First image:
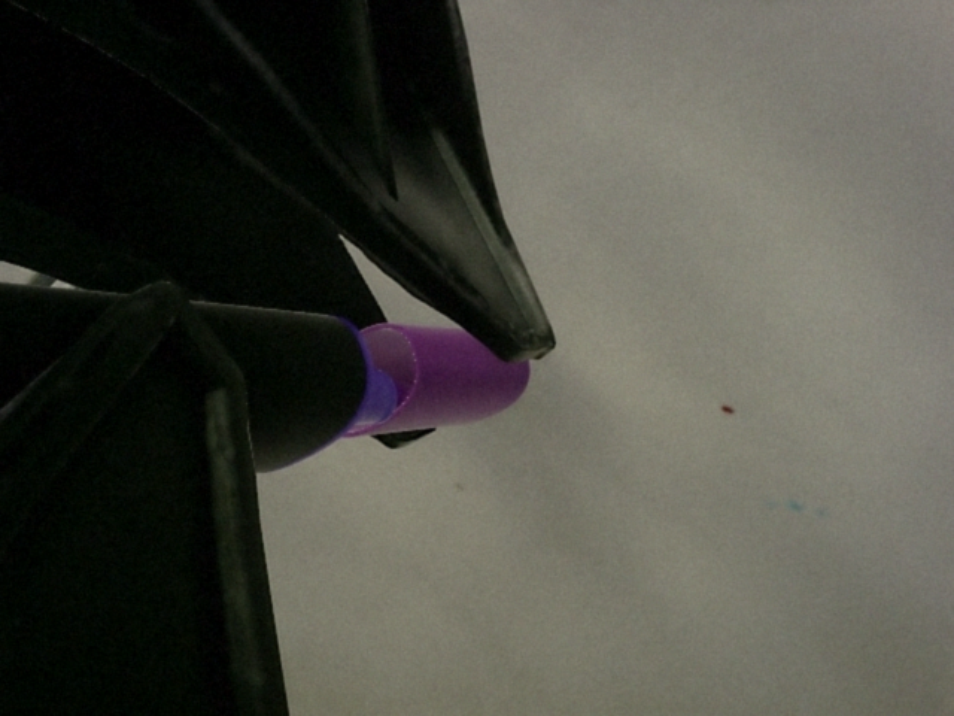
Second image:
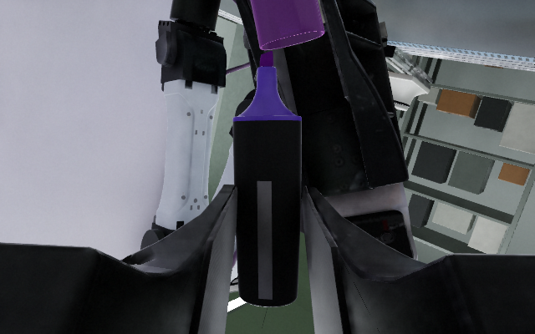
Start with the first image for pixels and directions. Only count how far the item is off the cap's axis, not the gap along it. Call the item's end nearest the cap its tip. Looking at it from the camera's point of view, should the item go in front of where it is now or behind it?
behind
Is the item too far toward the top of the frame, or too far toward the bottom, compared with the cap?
Too far toward the bottom
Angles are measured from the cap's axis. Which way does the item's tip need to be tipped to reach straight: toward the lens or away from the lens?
Toward the lens, by 12°.
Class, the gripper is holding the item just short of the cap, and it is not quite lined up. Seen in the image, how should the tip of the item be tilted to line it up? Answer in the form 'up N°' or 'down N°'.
up 2°
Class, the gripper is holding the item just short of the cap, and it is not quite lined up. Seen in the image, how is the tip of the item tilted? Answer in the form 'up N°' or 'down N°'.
down 2°
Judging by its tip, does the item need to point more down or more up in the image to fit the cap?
up
